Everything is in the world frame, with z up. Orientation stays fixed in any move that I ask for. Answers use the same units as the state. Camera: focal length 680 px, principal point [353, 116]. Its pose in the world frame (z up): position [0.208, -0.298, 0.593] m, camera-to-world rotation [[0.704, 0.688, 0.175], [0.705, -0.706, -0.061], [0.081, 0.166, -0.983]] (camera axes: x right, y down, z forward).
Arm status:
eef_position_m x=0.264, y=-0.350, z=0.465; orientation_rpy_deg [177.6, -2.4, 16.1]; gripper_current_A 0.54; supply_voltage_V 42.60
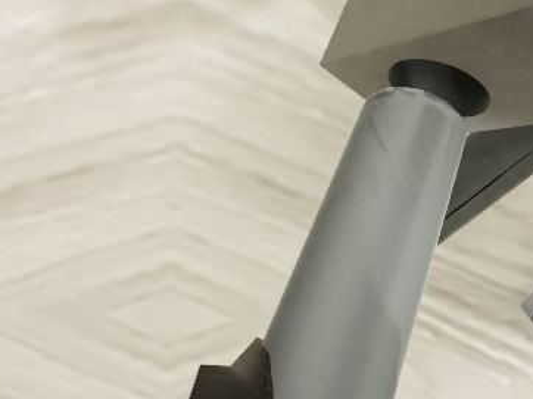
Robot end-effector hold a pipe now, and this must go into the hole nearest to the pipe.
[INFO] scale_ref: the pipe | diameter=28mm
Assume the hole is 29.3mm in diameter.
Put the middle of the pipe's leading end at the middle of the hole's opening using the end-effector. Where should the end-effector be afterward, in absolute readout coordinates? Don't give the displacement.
x=0.265, y=-0.338, z=0.453

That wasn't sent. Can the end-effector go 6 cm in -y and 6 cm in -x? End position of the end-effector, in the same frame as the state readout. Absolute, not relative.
x=0.204, y=-0.410, z=0.465
